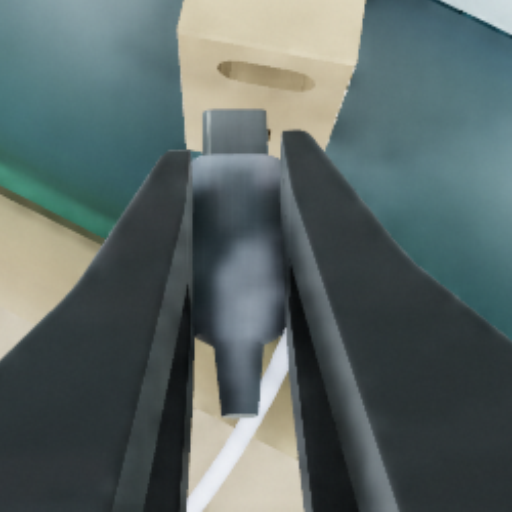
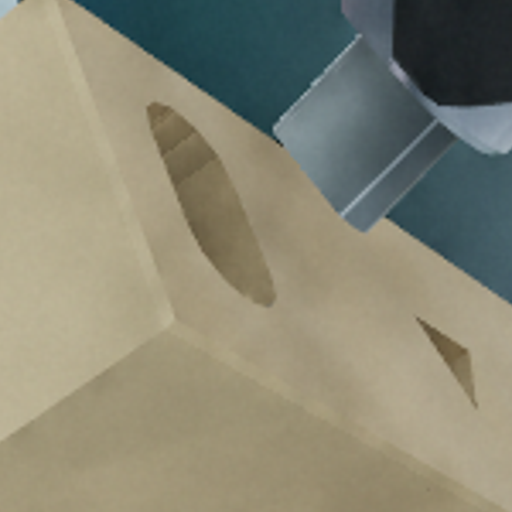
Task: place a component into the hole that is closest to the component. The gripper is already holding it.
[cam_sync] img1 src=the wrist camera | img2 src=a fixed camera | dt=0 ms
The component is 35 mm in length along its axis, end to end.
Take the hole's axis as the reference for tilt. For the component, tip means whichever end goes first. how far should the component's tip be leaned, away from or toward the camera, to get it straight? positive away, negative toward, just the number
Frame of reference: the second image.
+4°
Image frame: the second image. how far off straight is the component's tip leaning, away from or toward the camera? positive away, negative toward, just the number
-4°
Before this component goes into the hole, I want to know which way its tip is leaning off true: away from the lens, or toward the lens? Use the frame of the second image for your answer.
Toward the lens
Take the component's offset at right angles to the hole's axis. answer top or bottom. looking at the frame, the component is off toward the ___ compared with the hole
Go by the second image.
bottom
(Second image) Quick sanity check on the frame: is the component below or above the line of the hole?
Below
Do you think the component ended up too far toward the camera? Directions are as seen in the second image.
Yes
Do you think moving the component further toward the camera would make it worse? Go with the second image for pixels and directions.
Yes
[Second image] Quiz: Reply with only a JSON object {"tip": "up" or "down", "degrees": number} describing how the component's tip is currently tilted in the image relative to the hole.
{"tip": "down", "degrees": 12}
